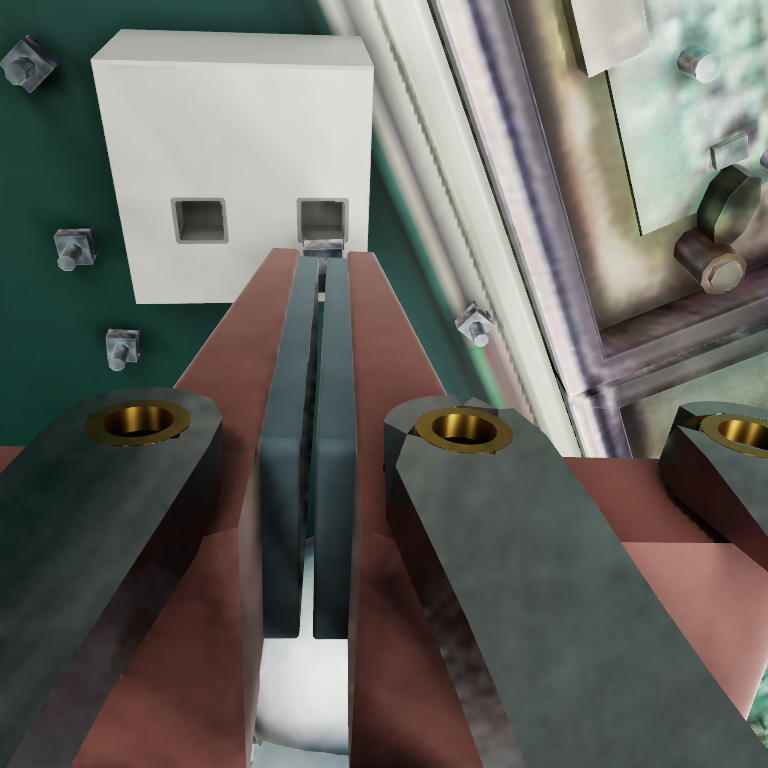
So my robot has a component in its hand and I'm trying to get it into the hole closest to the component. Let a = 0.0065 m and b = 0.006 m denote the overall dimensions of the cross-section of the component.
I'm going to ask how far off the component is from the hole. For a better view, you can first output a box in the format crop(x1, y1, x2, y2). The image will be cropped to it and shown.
crop(280, 200, 400, 320)
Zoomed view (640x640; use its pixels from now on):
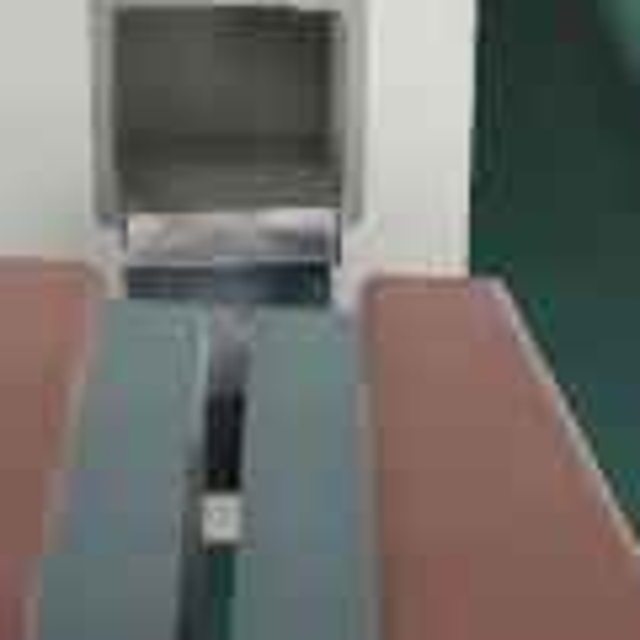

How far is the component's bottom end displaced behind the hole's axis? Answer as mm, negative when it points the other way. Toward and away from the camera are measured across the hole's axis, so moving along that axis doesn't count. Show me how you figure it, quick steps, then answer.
Leading end at [242, 281], hole at [229, 112]
Gap along the axis ≈ 7.6 mm
Pushed straight in, it lands at [231, 177]
Its miss has a component of 65.5 px away from the viewer
Scale that way ≈ 29.41 px/mm
Offset = 65.5 / 29.41 = 2.2 mm
Answer: 2.2

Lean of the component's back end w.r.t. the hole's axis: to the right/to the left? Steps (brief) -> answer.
Leading end at [242, 281]
10 mm back along its center line: [225, 436]
If it were straight, that would be at [258, 437]
The difference has a component of 32.1 px to the left
At about 35.39 px/mm, that's 32.1 / 35.39 = 0.9 mm
Its back end leans asin(0.9 / 10) = 5° that way, so its leading end points to the right
Answer: left
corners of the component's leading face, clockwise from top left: [127, 204], [344, 197], [353, 357], [143, 363]
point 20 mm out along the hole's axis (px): [260, 407]
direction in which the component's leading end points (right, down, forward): [-0.02, -0.59, 0.81]
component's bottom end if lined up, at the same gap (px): [239, 214]
